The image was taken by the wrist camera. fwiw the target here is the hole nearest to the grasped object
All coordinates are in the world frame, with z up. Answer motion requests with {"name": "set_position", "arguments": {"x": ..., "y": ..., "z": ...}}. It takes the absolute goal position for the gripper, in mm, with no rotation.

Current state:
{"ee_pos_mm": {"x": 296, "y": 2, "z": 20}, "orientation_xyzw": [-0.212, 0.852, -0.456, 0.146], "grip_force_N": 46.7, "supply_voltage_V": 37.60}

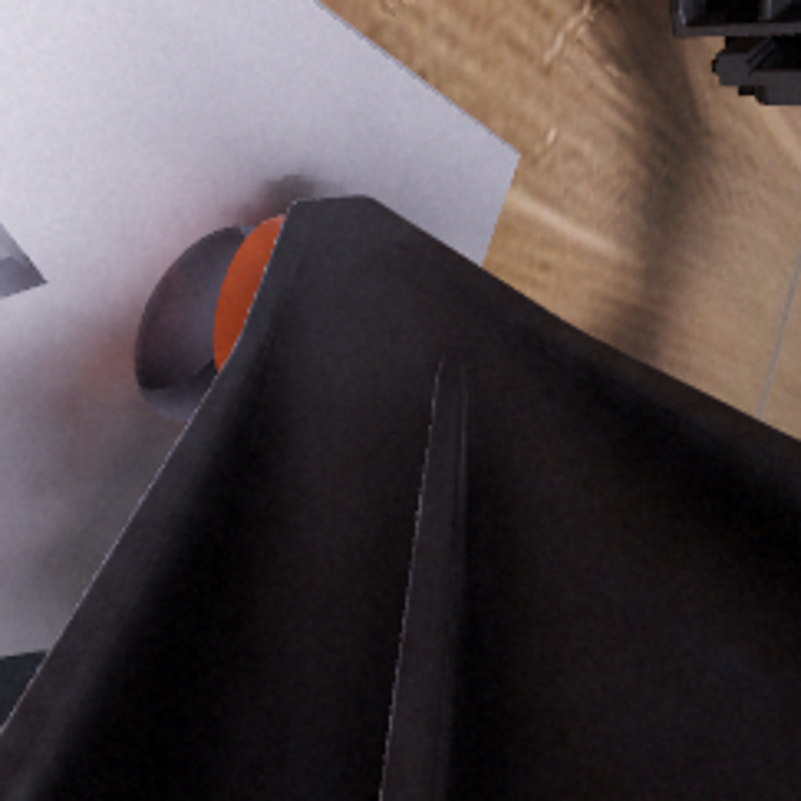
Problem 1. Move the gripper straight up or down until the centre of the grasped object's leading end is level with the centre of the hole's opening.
{"name": "set_position", "arguments": {"x": 296, "y": 2, "z": 12}}

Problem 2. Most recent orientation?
[-0.212, 0.852, -0.456, 0.146]
